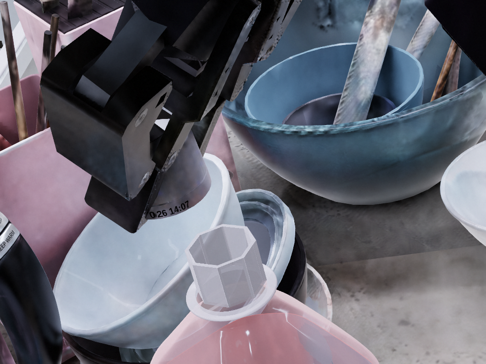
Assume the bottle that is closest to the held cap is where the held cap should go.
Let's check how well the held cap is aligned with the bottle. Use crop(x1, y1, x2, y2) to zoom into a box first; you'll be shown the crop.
crop(90, 110, 300, 320)
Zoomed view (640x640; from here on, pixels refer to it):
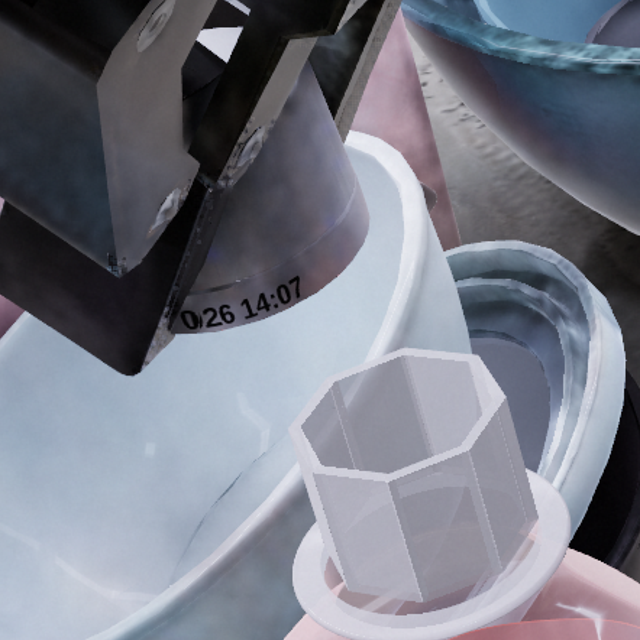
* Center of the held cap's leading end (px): (236, 254)
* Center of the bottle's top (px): (395, 412)
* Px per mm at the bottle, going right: 8.7
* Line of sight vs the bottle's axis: 55 deg
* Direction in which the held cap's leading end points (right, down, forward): [0.25, 0.82, 0.52]
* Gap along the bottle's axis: 22.1 mm
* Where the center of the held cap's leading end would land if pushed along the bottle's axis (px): (284, 407)

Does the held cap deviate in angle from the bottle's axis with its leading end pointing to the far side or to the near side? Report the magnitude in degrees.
Near side, 1 deg

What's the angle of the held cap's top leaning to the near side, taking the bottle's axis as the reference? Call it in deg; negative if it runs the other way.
-1

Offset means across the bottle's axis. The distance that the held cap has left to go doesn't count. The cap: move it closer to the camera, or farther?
Closer

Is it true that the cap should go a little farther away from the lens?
No

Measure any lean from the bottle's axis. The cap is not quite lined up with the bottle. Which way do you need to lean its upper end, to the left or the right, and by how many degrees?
To the right, 2°
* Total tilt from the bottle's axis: 2 deg
